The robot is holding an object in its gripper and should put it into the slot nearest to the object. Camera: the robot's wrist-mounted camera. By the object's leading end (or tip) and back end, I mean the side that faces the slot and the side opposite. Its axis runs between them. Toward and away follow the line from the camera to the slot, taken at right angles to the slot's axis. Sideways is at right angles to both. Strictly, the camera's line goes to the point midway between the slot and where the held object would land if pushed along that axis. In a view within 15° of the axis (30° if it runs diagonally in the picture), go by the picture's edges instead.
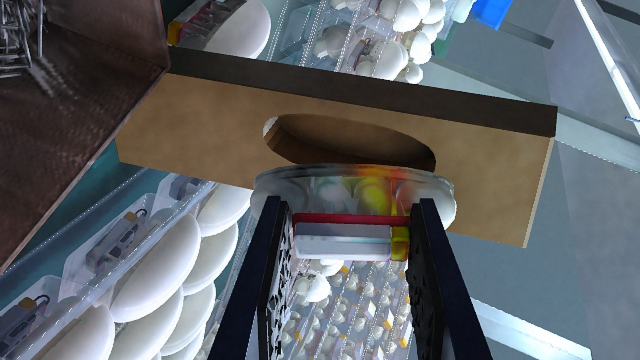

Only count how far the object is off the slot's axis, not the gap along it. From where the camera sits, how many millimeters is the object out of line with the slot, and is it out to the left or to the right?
7.8 mm, to the right
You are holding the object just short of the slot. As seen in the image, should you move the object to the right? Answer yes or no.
No
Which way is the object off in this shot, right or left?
It's off to the right.
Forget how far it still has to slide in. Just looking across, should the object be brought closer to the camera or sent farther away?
farther away
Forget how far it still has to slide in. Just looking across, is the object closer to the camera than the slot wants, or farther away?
closer
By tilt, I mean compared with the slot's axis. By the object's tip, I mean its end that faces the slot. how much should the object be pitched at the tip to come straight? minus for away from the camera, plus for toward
-3.6°
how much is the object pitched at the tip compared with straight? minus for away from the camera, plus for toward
+3.6°
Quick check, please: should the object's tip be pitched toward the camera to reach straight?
No
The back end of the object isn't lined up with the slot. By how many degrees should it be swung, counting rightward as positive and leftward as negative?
-17.4°
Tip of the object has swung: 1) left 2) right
1
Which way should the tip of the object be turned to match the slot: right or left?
Right
